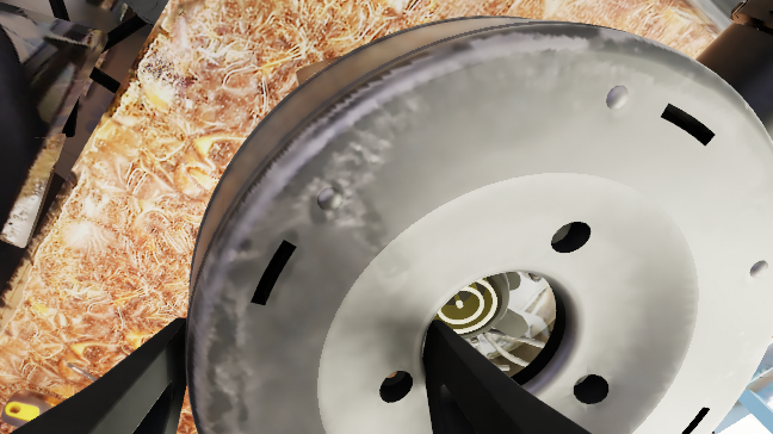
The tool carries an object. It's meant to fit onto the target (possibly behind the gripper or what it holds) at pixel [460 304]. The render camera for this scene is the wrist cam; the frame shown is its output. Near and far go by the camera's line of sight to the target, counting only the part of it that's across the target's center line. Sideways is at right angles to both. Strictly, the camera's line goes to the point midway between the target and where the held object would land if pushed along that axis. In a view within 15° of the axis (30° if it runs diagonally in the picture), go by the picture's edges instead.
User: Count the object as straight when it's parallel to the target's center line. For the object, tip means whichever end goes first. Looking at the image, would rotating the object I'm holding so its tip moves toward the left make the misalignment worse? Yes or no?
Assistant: Yes
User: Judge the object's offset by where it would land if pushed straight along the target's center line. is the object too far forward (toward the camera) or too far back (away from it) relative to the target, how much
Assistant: too far forward, 21.5 mm
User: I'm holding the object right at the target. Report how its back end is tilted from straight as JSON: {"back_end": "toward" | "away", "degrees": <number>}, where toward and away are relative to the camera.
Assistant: {"back_end": "toward", "degrees": 2}
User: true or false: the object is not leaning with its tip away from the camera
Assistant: false
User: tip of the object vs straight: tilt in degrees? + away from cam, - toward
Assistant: +2°
